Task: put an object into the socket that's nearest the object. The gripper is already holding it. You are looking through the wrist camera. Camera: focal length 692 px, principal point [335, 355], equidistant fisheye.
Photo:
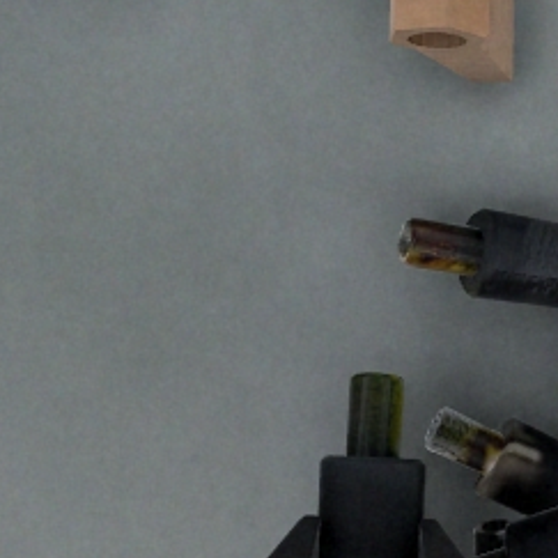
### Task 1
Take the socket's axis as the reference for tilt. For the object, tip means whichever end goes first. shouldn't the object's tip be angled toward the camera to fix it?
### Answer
yes
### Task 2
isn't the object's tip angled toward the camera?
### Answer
no
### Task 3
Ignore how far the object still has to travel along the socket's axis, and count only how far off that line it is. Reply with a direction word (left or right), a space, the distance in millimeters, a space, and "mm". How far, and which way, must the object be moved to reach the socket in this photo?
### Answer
right 7.8 mm
